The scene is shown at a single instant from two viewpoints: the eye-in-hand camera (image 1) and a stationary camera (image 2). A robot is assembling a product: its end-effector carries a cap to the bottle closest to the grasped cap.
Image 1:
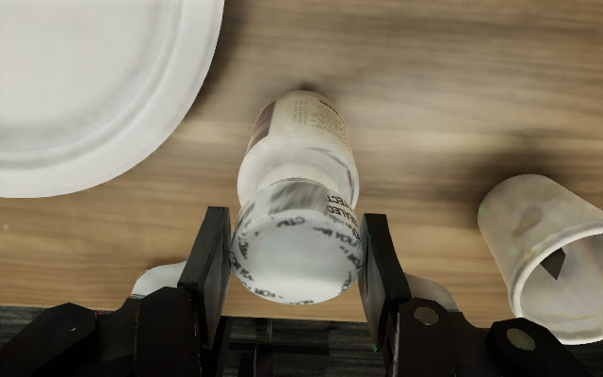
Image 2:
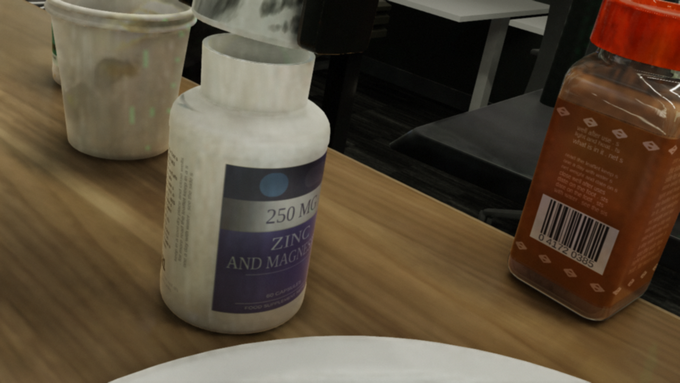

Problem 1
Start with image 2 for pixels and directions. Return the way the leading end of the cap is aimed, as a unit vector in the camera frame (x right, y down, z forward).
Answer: [-0.26, 0.92, 0.30]
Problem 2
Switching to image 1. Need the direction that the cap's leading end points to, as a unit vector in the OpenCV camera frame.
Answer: [0.02, -0.59, 0.80]
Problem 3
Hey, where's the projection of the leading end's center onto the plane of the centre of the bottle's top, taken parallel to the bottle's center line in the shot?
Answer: (297, 220)
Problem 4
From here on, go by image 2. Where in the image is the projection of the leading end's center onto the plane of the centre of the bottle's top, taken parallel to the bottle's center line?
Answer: (259, 47)
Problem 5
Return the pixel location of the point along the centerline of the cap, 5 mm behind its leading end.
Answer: (265, 14)
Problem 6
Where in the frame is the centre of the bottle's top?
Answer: (259, 47)
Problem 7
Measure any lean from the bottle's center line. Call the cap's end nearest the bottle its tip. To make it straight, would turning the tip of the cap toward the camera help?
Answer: No
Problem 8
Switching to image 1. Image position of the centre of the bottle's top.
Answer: (296, 219)
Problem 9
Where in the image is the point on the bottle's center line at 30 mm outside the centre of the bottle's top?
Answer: (294, 277)
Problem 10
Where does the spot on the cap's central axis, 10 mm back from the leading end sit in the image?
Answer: (296, 248)
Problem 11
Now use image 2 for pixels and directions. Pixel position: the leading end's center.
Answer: (261, 32)
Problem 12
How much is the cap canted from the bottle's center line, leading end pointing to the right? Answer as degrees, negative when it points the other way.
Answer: -6.5
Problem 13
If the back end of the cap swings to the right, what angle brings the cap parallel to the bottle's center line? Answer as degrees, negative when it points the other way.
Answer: -6.5
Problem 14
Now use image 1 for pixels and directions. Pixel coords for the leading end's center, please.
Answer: (297, 226)
